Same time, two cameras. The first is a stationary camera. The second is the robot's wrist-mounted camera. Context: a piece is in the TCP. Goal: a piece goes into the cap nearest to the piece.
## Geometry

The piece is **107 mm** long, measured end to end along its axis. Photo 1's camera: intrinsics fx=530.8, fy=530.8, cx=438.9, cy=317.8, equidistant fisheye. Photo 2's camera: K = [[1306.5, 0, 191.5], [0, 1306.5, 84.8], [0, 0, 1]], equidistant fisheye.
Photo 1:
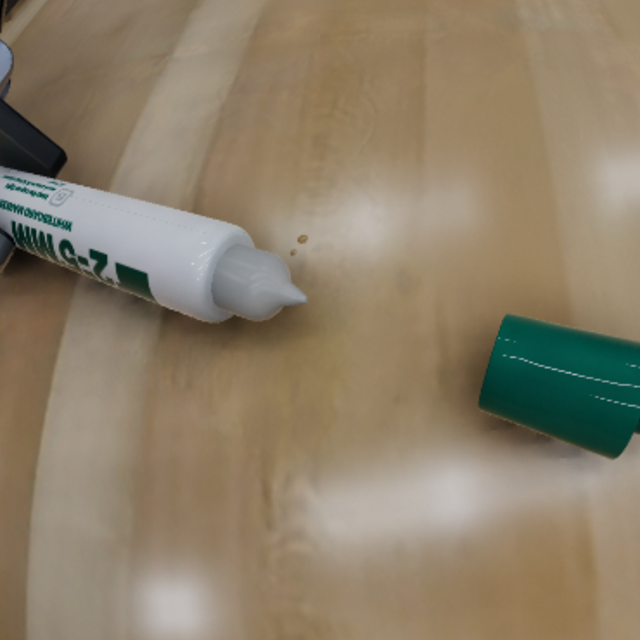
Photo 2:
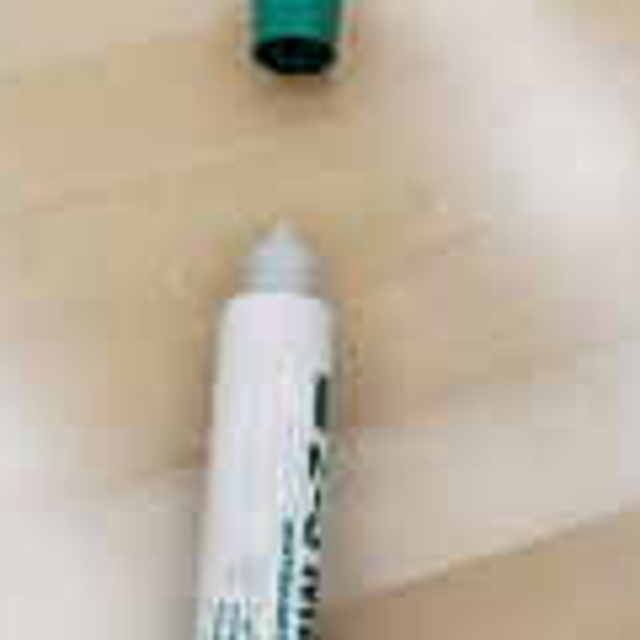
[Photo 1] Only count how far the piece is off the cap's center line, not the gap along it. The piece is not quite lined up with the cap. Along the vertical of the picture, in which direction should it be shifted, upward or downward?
Downward
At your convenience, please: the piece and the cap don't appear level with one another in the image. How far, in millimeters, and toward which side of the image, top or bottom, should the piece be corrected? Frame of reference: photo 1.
Toward the bottom, 1 mm
